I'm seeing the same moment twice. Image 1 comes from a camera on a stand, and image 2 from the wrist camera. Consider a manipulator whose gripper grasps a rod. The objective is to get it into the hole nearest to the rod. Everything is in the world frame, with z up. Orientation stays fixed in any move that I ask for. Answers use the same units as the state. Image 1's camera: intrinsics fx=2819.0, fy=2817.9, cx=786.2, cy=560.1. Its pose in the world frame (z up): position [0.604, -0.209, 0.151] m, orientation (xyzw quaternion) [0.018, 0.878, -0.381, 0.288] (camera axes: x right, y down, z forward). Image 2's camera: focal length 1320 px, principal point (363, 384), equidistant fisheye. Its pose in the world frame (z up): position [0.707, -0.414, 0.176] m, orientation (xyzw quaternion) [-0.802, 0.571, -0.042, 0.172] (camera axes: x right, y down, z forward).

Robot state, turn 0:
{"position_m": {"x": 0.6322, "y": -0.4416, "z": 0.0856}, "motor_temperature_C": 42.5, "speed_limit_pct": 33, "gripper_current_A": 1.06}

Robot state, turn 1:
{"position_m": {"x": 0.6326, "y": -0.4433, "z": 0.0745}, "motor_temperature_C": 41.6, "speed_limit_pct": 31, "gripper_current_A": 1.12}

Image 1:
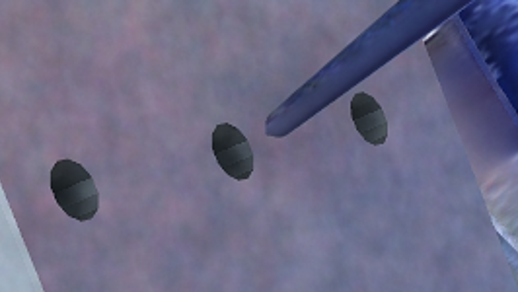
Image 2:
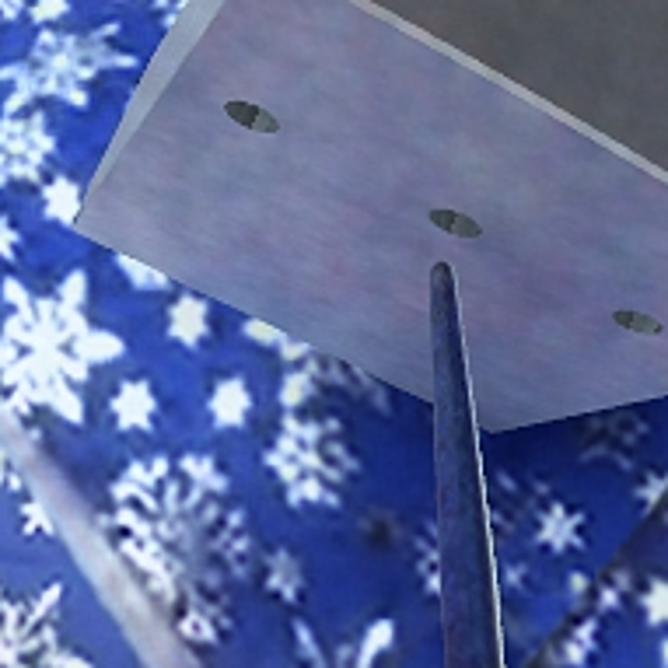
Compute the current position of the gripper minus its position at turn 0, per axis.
{"x": 0.0004, "y": -0.0017, "z": -0.0111}
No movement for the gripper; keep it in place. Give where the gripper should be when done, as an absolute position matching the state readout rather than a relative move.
{"x": 0.6326, "y": -0.4433, "z": 0.0745}
